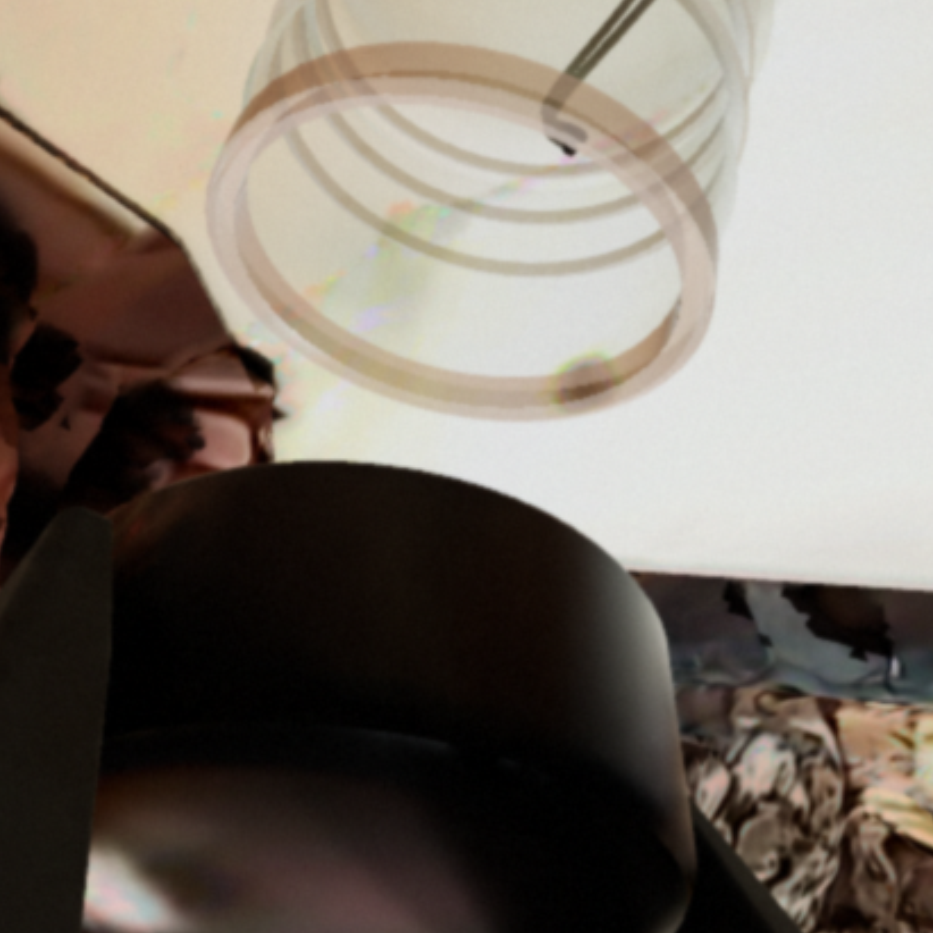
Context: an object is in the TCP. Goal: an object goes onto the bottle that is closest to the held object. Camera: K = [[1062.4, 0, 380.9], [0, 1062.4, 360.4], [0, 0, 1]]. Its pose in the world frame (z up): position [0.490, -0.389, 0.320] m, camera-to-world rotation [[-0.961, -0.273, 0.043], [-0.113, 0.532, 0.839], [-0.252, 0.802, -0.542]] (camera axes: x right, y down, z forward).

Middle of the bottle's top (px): (446, 284)
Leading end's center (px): (354, 658)
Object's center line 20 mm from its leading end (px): (330, 895)
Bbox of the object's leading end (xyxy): [51, 456, 666, 796]
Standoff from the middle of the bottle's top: 29.9 mm
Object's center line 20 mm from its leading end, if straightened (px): (287, 902)
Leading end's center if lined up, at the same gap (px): (360, 587)
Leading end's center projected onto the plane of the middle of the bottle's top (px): (431, 384)

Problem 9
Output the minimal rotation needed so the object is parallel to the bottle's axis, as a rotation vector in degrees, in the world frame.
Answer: [-14, 9, 0]

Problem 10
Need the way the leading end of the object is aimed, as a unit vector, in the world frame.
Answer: [0.15, 0.24, -0.96]

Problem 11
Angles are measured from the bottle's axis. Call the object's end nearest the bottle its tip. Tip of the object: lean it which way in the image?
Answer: Right

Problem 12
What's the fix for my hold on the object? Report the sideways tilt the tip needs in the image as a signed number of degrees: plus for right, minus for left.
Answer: 8°

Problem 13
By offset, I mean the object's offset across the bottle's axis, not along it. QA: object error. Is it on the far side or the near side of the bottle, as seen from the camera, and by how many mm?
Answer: Far side, 17.0 mm

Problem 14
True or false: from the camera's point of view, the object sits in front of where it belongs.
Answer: False

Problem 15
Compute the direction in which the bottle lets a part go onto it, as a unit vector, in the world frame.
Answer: [0.00, 0.00, -1.00]

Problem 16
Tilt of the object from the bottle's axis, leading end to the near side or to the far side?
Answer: Far side

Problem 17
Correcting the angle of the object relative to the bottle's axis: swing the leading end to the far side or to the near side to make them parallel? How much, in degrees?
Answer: Near side, 14 deg
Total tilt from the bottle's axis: 16 deg
